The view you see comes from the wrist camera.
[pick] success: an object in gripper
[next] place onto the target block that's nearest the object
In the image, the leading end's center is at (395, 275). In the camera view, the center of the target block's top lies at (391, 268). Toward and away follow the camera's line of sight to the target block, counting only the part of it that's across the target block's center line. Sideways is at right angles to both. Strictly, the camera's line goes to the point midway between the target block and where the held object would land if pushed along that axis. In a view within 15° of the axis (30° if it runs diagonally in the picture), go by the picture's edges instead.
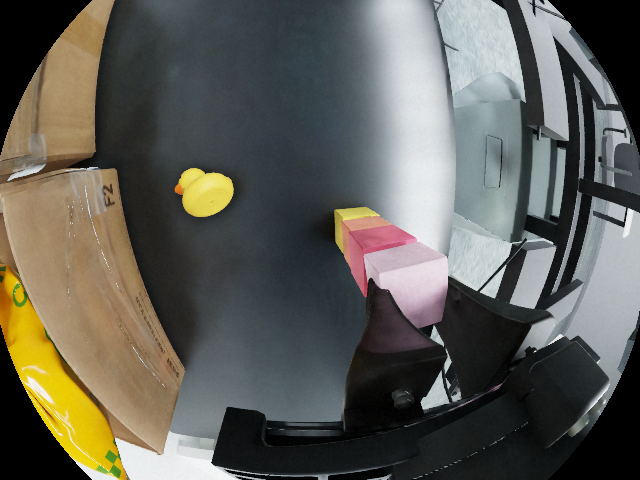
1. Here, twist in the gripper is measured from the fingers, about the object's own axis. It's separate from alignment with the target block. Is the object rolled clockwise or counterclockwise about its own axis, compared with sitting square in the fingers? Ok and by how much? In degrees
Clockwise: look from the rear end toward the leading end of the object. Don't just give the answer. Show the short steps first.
Across its leading end, its midline runs from (367, 281) to (421, 268)
Square in the fingers, that would run from (367, 276) to (421, 273)
So it's rolled about 11° counterclockwise
So: counterclockwise, 11°

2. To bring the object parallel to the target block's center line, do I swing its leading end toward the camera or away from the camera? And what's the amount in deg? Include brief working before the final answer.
If it were straight, the object would be seen about 39° from end-on
It's seen about 28° from end-on
Its rear end leans 39 - 28 = 11° toward the camera, so its leading end points away from the camera
So: toward, 11°

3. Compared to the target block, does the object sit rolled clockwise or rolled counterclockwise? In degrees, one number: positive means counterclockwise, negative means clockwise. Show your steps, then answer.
Across its leading end, its midline runs from (367, 281) to (421, 268)
Matched to the target block, that would run from (367, 279) to (421, 270)
So it's rolled about 5° counterclockwise
So: 5
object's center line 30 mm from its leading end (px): (414, 296)
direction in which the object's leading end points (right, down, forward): [-0.01, -0.19, 0.98]
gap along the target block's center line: 7.9 mm
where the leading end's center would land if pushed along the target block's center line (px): (390, 269)
